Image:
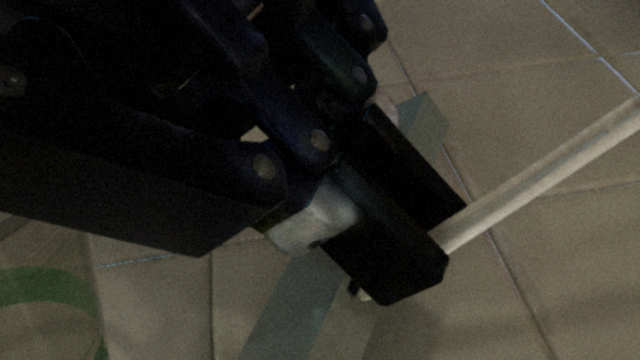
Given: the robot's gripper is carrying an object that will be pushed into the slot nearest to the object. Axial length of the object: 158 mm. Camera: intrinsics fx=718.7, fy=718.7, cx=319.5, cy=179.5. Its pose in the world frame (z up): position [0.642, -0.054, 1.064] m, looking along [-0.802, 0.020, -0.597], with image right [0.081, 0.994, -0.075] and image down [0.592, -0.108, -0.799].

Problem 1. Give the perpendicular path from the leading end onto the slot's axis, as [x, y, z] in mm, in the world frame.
[-7.4, 3.0, 0.6]
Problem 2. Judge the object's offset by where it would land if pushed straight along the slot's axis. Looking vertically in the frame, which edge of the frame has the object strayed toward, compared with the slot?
The bottom edge
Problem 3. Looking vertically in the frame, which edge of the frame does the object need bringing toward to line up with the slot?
The top edge
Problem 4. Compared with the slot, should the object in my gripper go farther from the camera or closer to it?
It should go farther from the camera.
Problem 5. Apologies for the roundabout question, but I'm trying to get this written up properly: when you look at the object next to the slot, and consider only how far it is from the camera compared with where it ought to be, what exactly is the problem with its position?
It's too close to the camera
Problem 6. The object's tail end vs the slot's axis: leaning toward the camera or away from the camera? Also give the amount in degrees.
8 degrees toward
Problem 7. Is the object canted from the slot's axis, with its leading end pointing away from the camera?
yes
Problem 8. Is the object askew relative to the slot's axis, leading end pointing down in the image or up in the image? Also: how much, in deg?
12 degrees down
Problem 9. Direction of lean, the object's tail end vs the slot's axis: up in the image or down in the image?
up
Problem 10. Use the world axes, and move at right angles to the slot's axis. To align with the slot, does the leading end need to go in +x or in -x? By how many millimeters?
7 mm -x
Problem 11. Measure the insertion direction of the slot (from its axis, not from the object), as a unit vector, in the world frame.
[-0.35, -0.74, -0.57]
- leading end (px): [359, 294]
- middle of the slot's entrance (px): [359, 274]
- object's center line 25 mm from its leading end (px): [419, 254]
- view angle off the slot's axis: 53 degrees
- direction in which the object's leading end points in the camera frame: [-0.55, 0.50, 0.67]
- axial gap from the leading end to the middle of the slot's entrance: 3 mm
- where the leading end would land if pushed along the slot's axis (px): [352, 296]
